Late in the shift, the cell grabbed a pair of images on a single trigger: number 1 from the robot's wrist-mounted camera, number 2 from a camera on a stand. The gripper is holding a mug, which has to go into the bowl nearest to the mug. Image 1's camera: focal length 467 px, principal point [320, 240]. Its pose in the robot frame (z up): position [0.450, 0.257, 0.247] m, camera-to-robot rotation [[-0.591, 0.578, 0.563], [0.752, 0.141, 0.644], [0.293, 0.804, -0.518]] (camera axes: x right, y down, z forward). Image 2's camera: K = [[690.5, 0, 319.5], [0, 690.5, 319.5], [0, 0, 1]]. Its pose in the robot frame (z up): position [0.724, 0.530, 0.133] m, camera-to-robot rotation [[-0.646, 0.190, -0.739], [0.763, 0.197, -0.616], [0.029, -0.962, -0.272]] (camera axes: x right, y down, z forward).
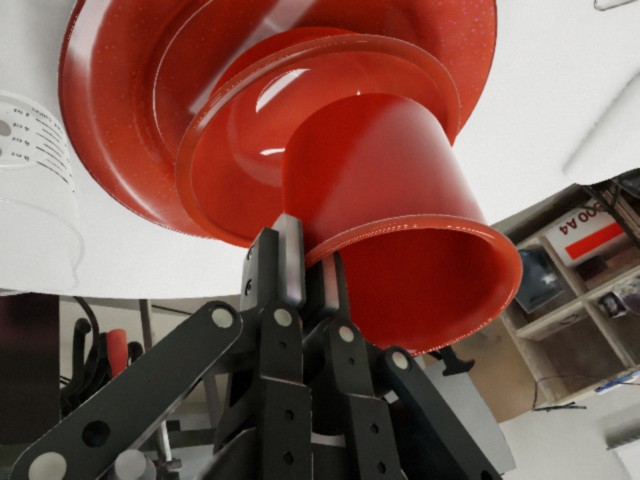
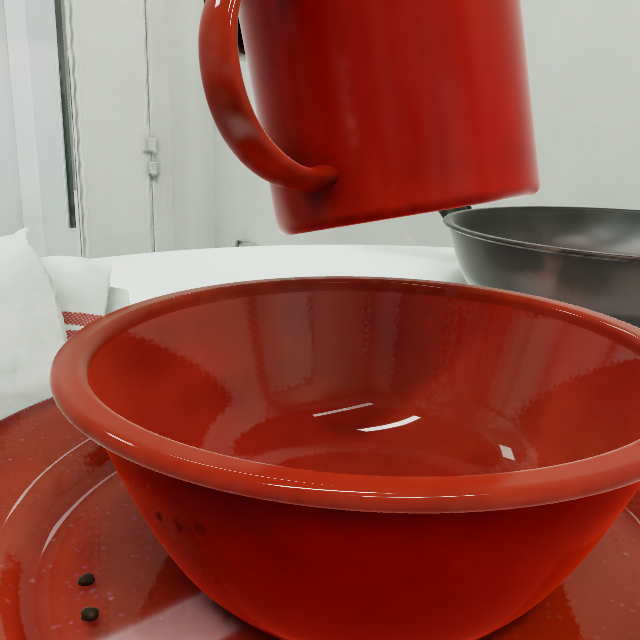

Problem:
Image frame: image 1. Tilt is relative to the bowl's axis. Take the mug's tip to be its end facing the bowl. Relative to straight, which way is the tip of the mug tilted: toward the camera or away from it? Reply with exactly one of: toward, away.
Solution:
away

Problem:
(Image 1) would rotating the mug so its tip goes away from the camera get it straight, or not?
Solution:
no

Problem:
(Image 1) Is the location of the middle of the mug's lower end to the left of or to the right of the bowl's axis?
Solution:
right

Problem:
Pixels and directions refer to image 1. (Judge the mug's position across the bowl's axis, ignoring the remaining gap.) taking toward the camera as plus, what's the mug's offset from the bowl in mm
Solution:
+29 mm

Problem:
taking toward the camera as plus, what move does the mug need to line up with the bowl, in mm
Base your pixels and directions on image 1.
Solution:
-29 mm

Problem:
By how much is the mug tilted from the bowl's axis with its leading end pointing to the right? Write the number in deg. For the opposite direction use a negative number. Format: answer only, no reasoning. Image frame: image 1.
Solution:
8.2

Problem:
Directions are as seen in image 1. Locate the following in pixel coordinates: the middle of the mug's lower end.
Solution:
[363, 163]

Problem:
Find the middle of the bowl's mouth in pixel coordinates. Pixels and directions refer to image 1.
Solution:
[323, 169]

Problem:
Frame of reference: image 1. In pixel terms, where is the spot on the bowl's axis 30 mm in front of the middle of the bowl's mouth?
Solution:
[340, 209]

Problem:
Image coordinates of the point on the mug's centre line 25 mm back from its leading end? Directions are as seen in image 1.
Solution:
[372, 199]

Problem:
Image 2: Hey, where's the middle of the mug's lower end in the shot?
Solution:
[406, 215]

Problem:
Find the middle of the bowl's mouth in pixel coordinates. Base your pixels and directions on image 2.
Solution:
[371, 341]

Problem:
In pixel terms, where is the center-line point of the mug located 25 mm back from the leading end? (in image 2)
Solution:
[394, 133]

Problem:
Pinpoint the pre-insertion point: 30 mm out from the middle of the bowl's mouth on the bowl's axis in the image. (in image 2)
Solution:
[377, 232]

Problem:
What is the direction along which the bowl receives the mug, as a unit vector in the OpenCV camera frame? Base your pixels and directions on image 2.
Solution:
[-0.03, 0.96, 0.27]

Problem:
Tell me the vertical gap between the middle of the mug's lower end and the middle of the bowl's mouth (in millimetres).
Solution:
31 mm

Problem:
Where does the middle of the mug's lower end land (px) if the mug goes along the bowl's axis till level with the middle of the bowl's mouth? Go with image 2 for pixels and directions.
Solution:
[400, 311]

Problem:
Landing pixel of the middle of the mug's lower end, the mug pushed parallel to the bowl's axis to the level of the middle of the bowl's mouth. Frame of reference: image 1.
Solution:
[343, 121]

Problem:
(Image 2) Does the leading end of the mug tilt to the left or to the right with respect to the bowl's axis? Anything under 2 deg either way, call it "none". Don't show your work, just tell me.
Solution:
right
